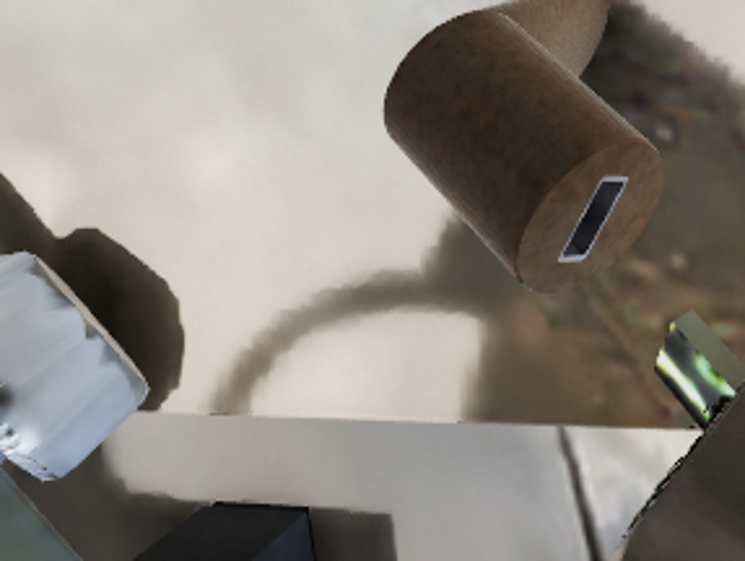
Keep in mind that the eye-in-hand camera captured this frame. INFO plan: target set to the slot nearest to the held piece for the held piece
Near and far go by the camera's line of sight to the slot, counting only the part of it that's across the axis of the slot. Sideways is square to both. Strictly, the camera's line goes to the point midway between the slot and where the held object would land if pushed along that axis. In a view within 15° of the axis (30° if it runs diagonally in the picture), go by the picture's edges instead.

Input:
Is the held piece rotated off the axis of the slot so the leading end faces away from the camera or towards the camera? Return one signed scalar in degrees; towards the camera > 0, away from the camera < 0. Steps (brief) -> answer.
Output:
Leading end at [672, 339]
10 mm back along its center line: [730, 406]
If it were straight, that would be at [731, 400]
The difference has a component of 3.6 px away from the camera
At about 3.38 px/mm, that's 3.6 / 3.38 = 1.1 mm
Its tail end leans asin(1.1 / 10) = 6° that way, so its leading end points towards the camera
Final answer: 6
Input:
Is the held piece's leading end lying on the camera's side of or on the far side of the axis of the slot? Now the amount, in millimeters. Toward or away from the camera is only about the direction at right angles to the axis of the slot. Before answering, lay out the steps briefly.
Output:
Leading end at [672, 339], slot at [593, 219]
Gap along the axis ≈ 17.8 mm
Pushed straight in, it lands at [579, 243]
Its miss has a component of 6.6 px away from the camera
Scale that way ≈ 4.1 px/mm
Offset = 6.6 / 4.1 = 1.6 mm
Final answer: far side, 1.6 mm
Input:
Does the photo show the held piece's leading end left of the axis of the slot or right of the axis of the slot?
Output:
left
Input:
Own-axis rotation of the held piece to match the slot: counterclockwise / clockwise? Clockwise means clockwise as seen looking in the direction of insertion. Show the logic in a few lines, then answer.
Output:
Across its leading end, its midline runs from [660, 346] to [684, 332]
Matched to the slot, that would run from [663, 341] to [681, 337]
So it's rolled about 26° counterclockwise
Final answer: clockwise
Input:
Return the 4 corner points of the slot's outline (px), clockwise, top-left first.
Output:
[601, 181], [625, 181], [585, 255], [561, 256]
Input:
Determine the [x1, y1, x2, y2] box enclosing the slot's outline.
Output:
[561, 181, 625, 256]
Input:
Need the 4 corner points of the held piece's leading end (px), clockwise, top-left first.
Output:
[670, 322], [694, 308], [675, 355], [651, 369]
